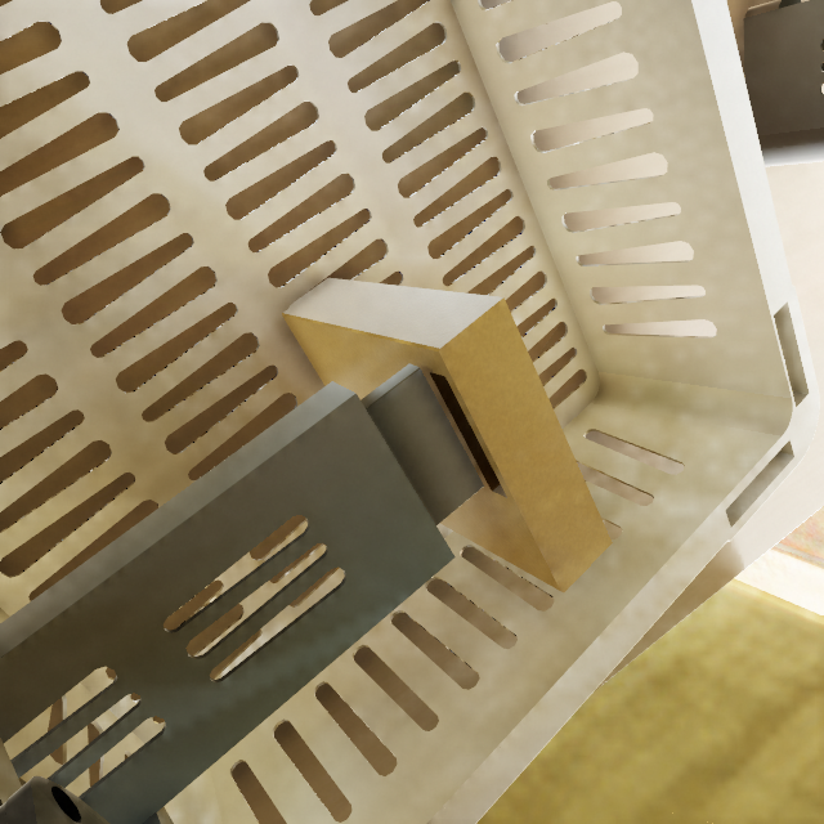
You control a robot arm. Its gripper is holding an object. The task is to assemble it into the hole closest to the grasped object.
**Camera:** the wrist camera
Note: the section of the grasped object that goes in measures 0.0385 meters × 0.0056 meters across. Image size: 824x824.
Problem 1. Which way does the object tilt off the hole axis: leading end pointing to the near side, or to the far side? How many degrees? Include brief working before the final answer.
If it were straight, the object would be seen about 69° from end-on
It's seen about 73° from end-on
Its back end leans 73 - 69 = 4° to the far side, so its leading end points to the near side
Final answer: 4° to the near side
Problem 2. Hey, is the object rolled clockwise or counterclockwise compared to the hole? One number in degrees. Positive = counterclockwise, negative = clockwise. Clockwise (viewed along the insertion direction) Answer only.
1
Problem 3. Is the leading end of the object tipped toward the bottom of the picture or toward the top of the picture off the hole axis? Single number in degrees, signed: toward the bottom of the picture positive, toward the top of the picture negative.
2
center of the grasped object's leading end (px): (448, 427)
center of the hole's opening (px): (469, 437)
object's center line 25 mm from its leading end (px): (370, 488)
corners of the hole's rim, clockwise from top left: (428, 371), (445, 376), (507, 498), (491, 490)
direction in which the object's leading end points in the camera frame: [0.76, -0.59, 0.26]
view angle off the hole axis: 69°
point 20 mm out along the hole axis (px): (411, 487)
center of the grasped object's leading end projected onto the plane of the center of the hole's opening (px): (455, 420)
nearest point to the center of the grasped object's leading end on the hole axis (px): (462, 443)
